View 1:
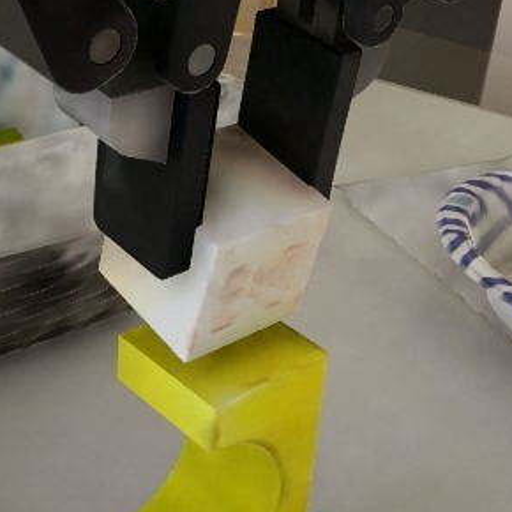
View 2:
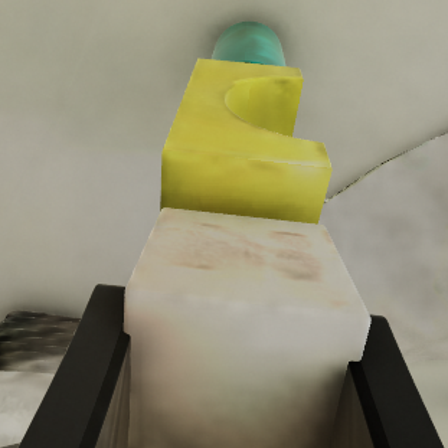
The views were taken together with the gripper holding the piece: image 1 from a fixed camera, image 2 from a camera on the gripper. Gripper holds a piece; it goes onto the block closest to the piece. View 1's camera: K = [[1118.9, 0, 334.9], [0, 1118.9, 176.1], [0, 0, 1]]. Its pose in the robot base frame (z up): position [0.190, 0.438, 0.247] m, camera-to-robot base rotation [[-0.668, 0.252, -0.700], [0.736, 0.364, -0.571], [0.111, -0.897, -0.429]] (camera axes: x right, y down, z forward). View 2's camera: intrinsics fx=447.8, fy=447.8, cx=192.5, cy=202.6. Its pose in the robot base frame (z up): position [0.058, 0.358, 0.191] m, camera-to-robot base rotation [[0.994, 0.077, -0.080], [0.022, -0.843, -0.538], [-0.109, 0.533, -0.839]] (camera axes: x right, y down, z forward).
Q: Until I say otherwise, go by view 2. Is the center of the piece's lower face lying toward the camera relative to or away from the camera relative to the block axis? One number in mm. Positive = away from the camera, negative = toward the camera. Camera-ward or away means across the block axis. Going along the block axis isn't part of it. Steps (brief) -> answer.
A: View 2: leading end at [233, 286], block at [236, 227]
View 1: leading end at [198, 292], block at [224, 343]
Let g be the gap along the axis, d the offset away from view 2's camera, and s the offset to the right in view 2
s ≈ 0.0 mm
In view 2 it looks 11.0 mm out along the axis: 0.58 g + 0.82 d = 11.0
In view 1 it looks 9.4 mm out along the axis: 0.83 g + 0.38 d - 0.41 s = 9.4
Solving: g = 7.7 mm, d = 8.0 mm
=> 8.0
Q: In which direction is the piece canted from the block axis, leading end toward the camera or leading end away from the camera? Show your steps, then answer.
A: If it were straight, the piece would be seen about 43° from end-on
It's seen about 30° from end-on
Its tail end leans 43 - 30 = 13° toward the camera, so its leading end points away from the camera
=> away
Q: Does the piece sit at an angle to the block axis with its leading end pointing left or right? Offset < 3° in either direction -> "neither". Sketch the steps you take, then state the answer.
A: Leading end at [233, 286]
20 mm back along its center line: [233, 357]
If it were straight, that would be at [229, 381]
The difference has a component of 2.8 px right
At about 7.0 px/mm, that's 2.8 / 7.0 = 0.4 mm
Its tail end leans asin(0.4 / 20) = 1° that way, so its leading end points left
=> neither
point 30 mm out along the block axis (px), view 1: [235, 207]
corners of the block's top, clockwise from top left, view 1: [116, 333], [232, 287], [330, 352], [214, 409]
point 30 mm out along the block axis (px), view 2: [230, 358]
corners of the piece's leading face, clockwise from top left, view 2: [161, 205], [325, 223], [299, 360], [153, 341]
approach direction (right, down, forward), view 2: [0.11, -0.53, 0.84]
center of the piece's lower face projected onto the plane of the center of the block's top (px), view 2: [234, 259]
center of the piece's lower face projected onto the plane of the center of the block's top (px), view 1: [195, 325]
